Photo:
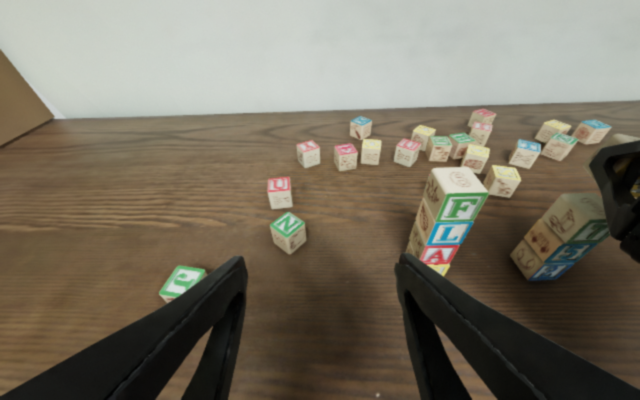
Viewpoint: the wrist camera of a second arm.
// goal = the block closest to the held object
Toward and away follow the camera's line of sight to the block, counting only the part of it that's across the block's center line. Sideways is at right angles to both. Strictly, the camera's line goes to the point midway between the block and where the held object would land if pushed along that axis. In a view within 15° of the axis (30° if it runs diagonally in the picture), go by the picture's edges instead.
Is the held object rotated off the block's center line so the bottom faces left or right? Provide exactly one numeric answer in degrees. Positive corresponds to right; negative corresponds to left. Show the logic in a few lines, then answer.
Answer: Bottom at (610, 181)
10 mm back along its center line: (623, 171)
If it were straight, that would be at (621, 171)
The difference has a component of 1.9 px right
At about 1.92 px/mm, that's 1.9 / 1.92 = 1.0 mm
Its back end leans asin(1.0 / 10) = 6° that way, so its bottom points left
Answer: -6
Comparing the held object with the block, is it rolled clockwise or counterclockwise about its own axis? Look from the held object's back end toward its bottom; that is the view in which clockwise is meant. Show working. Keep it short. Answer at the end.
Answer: Across its bottom, its midline runs from (588, 176) to (633, 187)
Matched to the block, that would run from (593, 180) to (628, 182)
So it's rolled about 20° clockwise
Answer: Clockwise
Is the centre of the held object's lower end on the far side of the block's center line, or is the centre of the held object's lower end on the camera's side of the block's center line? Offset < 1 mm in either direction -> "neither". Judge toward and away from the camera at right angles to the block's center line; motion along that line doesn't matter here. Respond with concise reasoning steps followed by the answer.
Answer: Bottom at (610, 181), block at (593, 205)
Gap along the axis ≈ 19.7 mm
Pushed straight on, it lands at (592, 200)
Its miss has a component of 3.4 px away from the camera
Scale that way ≈ 0.69 px/mm
Offset = 3.4 / 0.69 = 4.9 mm
Answer: Far side
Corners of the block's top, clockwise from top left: (561, 193), (595, 192), (630, 218), (591, 219)
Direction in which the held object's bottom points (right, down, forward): [-0.09, 0.71, 0.70]
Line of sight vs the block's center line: 61°
